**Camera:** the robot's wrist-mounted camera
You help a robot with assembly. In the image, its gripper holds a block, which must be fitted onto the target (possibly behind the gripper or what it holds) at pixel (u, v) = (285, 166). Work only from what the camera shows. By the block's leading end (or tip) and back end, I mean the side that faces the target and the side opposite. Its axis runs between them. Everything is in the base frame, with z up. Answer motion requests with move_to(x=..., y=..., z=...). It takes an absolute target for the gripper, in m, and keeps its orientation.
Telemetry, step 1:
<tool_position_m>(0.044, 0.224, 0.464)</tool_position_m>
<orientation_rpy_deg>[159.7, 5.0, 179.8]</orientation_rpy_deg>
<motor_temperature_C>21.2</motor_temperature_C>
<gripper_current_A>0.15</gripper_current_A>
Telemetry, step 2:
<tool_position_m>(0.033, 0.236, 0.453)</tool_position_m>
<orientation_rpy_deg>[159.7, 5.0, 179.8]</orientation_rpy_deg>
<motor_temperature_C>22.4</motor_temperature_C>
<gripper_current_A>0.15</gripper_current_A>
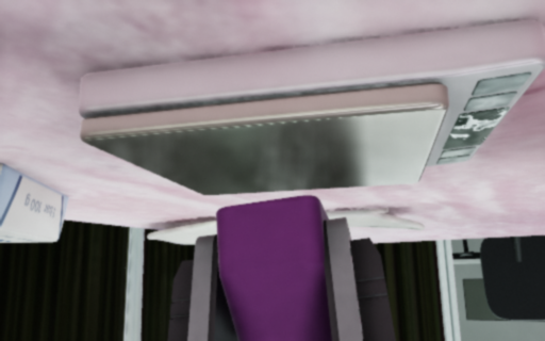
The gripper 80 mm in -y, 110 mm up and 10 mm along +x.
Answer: move_to(x=0.043, y=0.156, z=0.563)
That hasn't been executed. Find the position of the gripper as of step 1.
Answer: (0.044, 0.224, 0.464)
